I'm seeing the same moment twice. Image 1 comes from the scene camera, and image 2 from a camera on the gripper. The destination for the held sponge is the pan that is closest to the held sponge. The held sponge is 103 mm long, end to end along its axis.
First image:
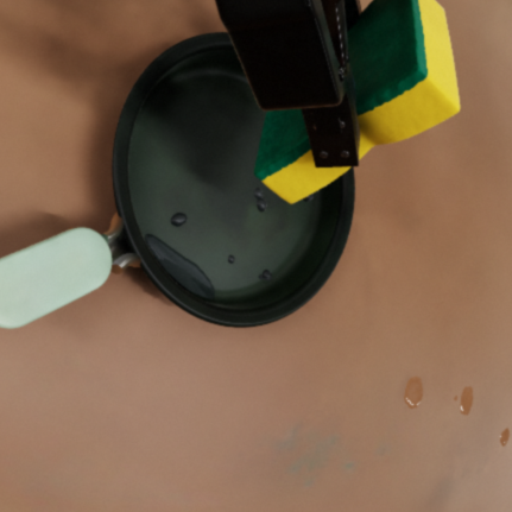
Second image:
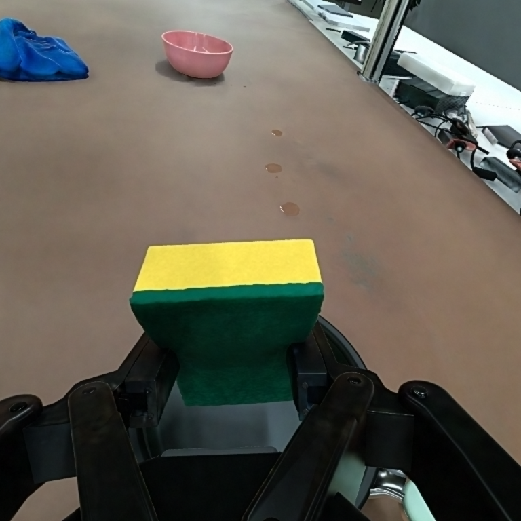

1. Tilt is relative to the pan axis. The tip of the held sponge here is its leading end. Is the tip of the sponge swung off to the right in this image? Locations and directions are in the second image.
Yes.
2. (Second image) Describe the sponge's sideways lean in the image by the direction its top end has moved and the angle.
Left, 11°
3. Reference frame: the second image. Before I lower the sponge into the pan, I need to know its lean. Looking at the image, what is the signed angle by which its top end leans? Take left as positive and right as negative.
11°
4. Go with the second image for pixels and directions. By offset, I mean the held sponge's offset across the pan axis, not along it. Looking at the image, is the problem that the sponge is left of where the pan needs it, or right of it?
It's left of it.
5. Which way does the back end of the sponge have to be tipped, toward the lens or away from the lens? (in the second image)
Away from the lens
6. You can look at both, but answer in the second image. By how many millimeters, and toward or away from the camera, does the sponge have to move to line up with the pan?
10.1 mm away from the camera.
